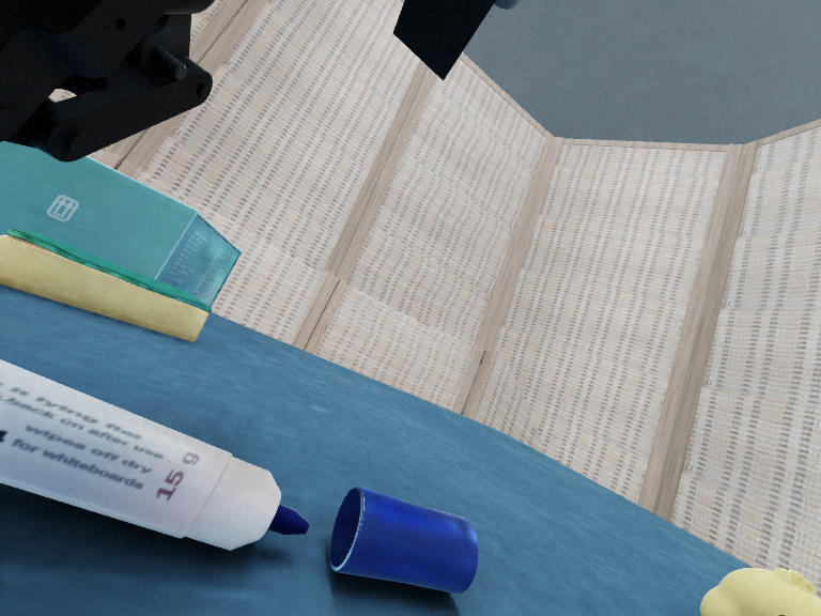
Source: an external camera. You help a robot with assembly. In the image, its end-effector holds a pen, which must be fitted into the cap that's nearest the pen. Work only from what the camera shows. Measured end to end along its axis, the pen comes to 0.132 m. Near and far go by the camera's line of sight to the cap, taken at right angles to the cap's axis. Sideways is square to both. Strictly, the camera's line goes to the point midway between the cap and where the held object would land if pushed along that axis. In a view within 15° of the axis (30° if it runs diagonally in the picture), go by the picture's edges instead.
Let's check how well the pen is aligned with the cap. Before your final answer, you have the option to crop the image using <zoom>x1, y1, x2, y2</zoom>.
<zoom>130, 326, 420, 616</zoom>
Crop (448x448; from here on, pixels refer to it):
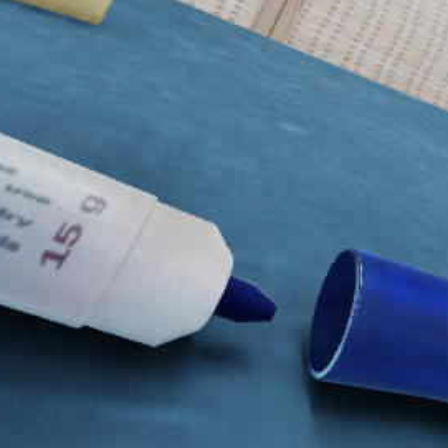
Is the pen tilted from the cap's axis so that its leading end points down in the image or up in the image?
Down
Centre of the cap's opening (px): (332, 307)
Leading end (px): (272, 312)
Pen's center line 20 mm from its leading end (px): (121, 258)
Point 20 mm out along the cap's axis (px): (184, 271)
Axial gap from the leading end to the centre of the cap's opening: 7 mm
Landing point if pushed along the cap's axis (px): (324, 324)
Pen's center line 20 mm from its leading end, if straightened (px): (112, 275)
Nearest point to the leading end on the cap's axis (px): (280, 295)
